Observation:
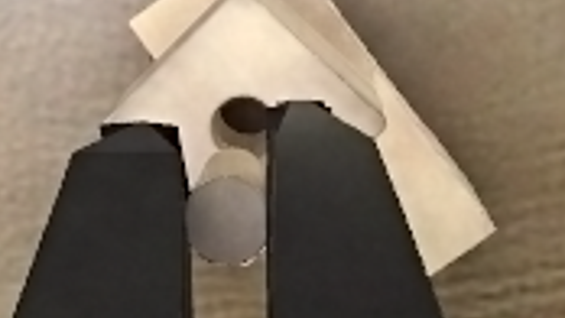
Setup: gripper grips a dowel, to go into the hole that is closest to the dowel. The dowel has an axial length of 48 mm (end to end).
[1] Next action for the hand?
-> Swing the dowel's tail end 9 degrees toward the bottom of the picture, pivoting on its leading end. Shift the dowel 1.3 mm to the right and 6.4 mm toward the top of the picture. Then push it straight in.

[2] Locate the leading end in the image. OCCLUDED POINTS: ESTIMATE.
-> [233, 181]

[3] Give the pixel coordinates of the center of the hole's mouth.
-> [243, 129]

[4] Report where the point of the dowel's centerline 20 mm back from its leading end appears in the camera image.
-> [231, 195]

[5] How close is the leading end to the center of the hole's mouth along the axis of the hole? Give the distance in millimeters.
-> Hard to tell from nearly end-on: roughly 0 to 11 mm. A side view would help.

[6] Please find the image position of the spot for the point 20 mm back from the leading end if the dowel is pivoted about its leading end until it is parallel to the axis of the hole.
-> [226, 220]

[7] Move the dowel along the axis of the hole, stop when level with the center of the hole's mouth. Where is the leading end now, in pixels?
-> [234, 173]

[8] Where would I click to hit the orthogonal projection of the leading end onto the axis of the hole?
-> [242, 135]
